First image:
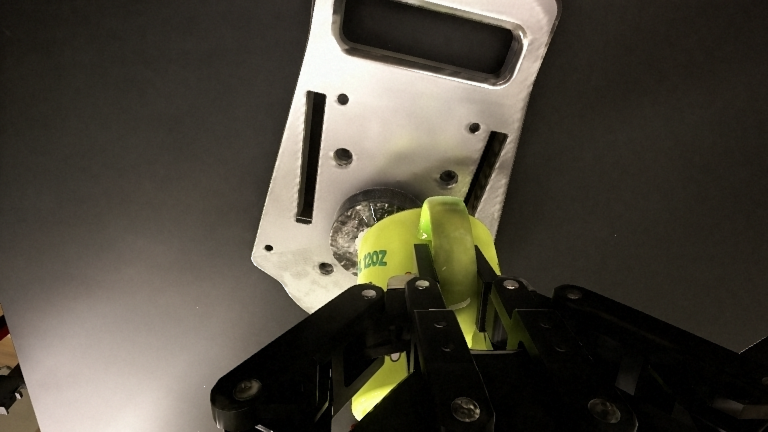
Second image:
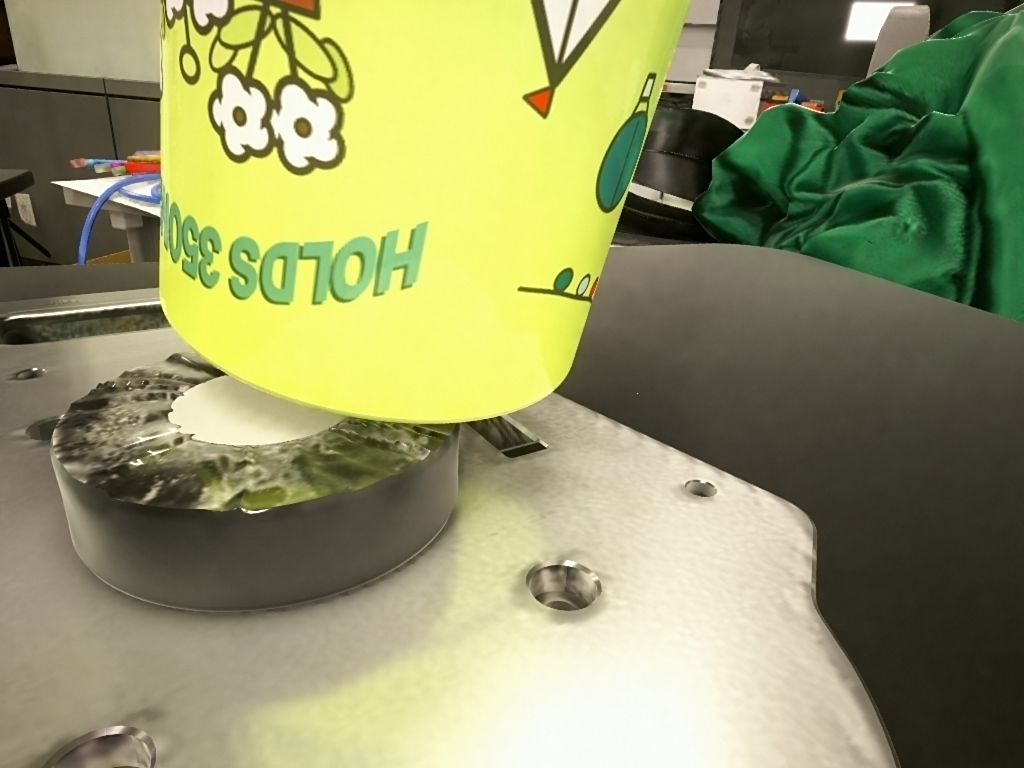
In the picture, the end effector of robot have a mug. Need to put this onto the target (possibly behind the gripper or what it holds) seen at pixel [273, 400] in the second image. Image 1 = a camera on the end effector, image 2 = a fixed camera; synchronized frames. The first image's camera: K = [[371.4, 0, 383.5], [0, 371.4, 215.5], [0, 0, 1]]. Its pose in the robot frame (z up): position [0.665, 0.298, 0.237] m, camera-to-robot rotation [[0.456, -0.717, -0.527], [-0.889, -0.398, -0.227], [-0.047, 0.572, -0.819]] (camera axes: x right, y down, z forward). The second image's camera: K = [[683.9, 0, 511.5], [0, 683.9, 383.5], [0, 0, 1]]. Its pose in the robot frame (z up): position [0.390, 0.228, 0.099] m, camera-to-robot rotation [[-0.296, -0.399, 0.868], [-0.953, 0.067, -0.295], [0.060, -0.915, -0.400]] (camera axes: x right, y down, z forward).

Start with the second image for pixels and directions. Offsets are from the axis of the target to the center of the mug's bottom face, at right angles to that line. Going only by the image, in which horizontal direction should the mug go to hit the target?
Leftward

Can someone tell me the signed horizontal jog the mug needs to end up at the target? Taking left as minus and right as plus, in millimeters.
-22.1 mm

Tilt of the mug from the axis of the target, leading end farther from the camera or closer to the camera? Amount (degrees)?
farther, 10°

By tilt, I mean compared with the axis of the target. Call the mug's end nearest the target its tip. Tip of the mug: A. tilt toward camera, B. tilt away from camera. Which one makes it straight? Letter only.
A

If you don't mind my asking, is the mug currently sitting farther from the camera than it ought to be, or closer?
farther

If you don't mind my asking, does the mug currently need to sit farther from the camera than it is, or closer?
closer

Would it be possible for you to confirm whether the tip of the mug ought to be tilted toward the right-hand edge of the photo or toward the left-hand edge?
It ought to be tilted toward the right-hand edge.

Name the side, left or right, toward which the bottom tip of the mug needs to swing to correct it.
right
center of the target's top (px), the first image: [381, 247]
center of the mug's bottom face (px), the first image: [425, 252]
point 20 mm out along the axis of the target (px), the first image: [379, 267]
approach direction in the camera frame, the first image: [0.05, -0.57, 0.82]
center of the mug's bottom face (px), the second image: [381, 308]
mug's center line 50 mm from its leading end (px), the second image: [423, 63]
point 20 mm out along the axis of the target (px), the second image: [264, 298]
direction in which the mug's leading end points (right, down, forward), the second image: [-0.25, 0.83, 0.50]
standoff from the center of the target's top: 11.3 mm
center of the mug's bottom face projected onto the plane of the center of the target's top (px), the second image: [382, 357]
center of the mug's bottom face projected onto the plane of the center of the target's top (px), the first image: [424, 241]
